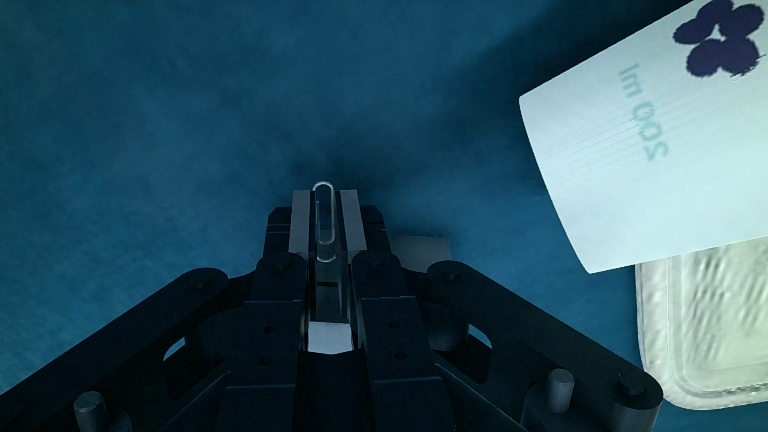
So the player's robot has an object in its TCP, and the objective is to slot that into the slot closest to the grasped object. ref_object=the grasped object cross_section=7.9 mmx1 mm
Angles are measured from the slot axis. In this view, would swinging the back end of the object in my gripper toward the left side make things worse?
Yes
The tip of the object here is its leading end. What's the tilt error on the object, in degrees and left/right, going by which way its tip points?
2° right
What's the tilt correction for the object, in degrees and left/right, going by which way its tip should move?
2° left
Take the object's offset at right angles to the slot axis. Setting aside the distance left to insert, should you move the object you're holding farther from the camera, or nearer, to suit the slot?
Nearer
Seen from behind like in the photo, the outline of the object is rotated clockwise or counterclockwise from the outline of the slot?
counterclockwise
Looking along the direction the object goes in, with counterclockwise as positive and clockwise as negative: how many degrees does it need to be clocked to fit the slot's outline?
-8°
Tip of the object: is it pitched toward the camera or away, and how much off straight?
Toward, 12°
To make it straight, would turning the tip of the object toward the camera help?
No
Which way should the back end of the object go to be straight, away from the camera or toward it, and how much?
Toward the camera, 12 degrees.
